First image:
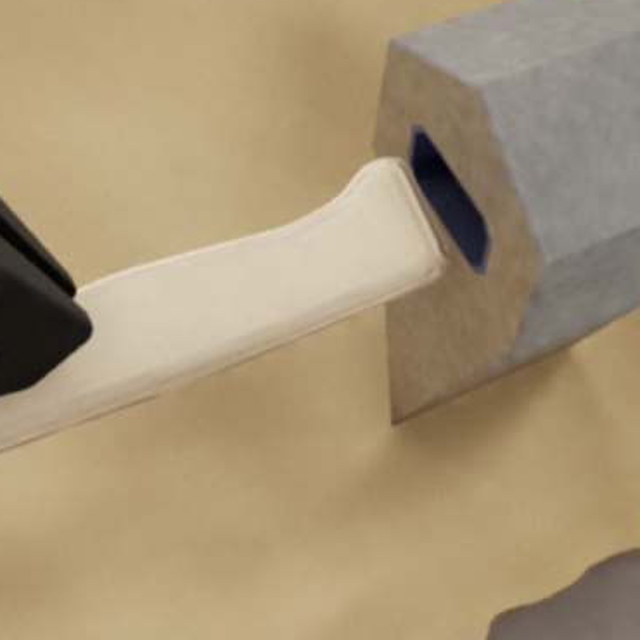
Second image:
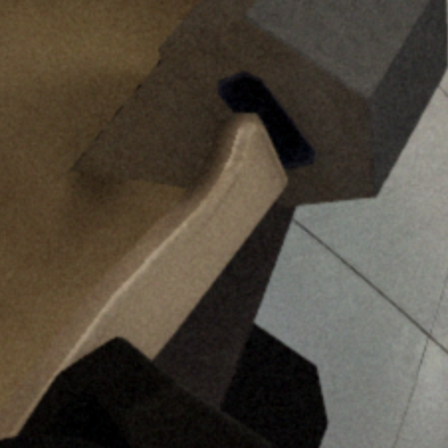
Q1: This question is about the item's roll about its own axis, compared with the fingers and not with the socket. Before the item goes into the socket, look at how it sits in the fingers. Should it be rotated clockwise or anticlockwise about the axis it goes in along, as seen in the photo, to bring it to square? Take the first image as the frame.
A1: It should be rotated anticlockwise.
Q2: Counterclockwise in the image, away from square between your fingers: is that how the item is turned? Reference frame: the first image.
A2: No
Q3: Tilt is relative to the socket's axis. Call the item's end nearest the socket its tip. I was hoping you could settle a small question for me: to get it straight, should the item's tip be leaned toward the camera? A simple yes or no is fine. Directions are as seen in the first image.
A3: No
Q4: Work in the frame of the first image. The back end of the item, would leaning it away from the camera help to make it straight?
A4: No
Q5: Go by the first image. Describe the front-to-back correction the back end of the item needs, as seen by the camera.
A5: Leaning toward the camera
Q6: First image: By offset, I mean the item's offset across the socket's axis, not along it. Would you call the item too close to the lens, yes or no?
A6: Yes
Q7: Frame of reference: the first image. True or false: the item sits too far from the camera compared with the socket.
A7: False
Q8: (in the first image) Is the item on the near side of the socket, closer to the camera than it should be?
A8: Yes
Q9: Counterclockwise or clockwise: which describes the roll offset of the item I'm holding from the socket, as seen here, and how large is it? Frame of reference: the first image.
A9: Clockwise, 17°.
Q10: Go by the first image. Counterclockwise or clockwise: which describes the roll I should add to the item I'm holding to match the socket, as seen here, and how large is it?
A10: Counterclockwise, 17°.
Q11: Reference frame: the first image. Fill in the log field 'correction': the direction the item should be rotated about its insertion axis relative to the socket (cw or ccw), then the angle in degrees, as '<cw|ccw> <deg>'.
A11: ccw 17
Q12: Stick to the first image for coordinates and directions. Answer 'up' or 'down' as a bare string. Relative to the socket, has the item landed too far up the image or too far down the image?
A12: down
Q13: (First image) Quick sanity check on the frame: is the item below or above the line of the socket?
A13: Below
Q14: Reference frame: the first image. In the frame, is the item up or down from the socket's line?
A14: It's down from the line in the frame.
